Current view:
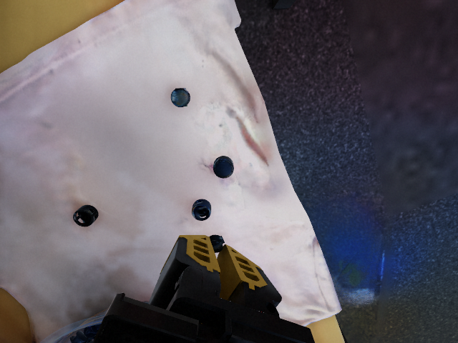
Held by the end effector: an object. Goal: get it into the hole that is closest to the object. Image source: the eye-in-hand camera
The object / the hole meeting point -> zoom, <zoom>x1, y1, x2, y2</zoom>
<zoom>190, 180, 290, 280</zoom>
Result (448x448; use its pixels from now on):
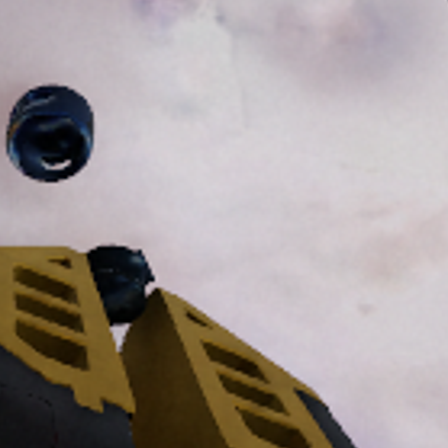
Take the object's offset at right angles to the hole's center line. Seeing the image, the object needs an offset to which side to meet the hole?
The left
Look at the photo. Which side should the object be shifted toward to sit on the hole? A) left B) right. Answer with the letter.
A
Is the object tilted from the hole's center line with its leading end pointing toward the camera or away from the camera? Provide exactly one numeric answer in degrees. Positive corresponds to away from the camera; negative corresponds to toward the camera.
-11
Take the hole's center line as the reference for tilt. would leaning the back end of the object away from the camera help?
no
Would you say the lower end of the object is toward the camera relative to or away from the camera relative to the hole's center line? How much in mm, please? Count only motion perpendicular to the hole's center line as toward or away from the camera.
away, 18.0 mm
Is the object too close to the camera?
No.
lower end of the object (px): [114, 269]
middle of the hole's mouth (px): [48, 146]
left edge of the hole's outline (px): [12, 143]
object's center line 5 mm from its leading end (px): [111, 290]
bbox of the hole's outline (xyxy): [12, 115, 84, 177]
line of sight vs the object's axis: 48°
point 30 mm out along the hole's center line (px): [32, 243]
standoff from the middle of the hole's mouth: 11.1 mm
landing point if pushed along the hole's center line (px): [116, 233]
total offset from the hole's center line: 23.0 mm
